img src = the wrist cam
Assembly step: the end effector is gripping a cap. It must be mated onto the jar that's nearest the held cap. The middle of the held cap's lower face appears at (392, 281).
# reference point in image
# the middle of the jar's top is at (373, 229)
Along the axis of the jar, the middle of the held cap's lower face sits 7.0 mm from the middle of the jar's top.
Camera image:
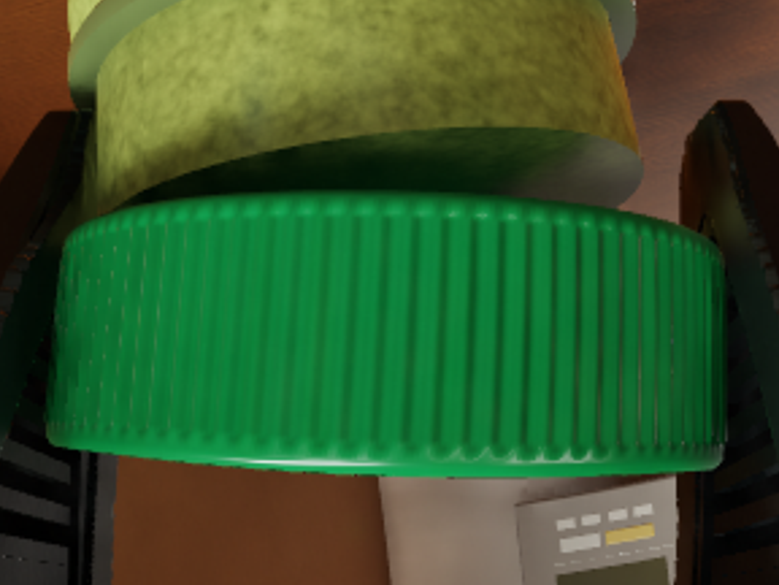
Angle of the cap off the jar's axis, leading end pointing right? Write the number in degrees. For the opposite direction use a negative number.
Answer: 9
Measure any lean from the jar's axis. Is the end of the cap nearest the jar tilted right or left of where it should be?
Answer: right
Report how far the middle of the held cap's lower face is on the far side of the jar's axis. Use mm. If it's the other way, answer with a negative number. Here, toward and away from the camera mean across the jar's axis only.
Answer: -4
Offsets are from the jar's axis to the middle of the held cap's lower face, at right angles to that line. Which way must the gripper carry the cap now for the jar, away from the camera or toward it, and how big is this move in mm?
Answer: Away from the camera, 4 mm.
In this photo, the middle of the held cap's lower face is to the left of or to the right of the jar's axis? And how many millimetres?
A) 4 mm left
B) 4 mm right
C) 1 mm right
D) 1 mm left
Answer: C
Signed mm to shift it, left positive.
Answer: 1 mm
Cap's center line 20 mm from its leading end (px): (382, 474)
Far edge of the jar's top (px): (381, 284)
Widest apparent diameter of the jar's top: 555 px
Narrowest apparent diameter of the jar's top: 150 px
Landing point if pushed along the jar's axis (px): (384, 217)
